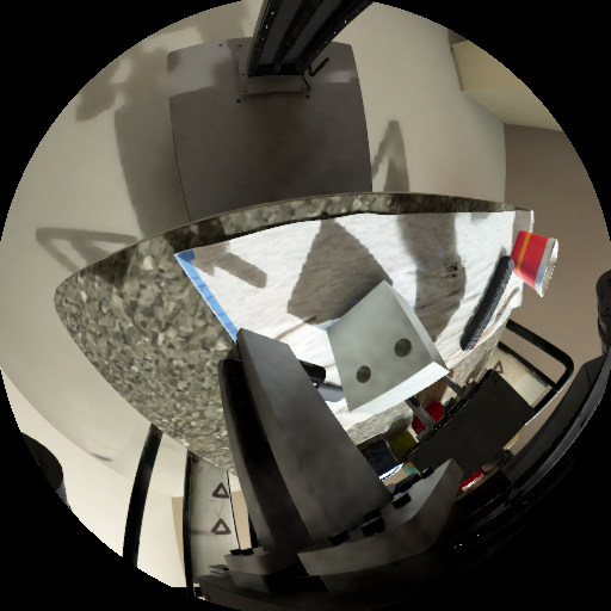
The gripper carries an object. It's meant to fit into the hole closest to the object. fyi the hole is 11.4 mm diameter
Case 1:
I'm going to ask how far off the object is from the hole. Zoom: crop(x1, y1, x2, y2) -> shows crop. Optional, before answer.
crop(280, 310, 400, 430)
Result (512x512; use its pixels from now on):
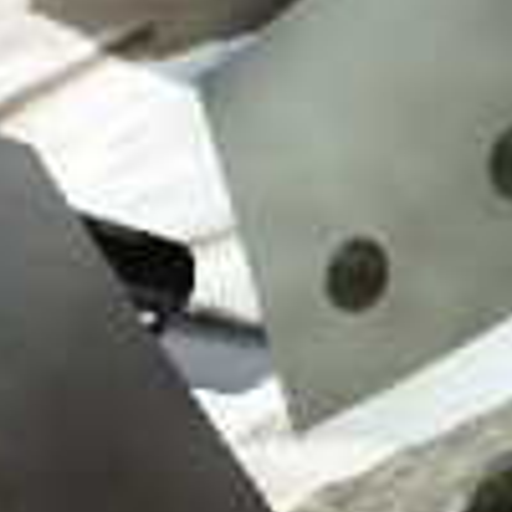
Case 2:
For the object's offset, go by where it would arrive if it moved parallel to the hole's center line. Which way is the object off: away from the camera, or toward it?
away
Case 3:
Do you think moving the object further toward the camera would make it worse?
No
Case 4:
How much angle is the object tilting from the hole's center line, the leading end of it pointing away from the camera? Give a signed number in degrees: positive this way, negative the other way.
0
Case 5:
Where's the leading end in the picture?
(171, 280)
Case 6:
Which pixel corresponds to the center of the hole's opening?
(356, 274)
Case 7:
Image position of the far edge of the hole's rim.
(327, 268)
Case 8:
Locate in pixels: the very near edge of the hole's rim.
(386, 281)
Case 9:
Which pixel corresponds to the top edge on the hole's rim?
(366, 237)
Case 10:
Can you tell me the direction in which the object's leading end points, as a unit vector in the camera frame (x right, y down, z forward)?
[0.75, 0.40, 0.53]
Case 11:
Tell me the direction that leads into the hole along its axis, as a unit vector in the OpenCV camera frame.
[0.75, 0.39, 0.53]
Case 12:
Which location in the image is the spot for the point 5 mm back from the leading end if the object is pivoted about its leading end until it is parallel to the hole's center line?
(142, 273)
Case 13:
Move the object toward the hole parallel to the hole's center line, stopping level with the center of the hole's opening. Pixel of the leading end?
(319, 316)
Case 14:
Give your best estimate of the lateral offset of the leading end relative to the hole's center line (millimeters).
8.7 mm
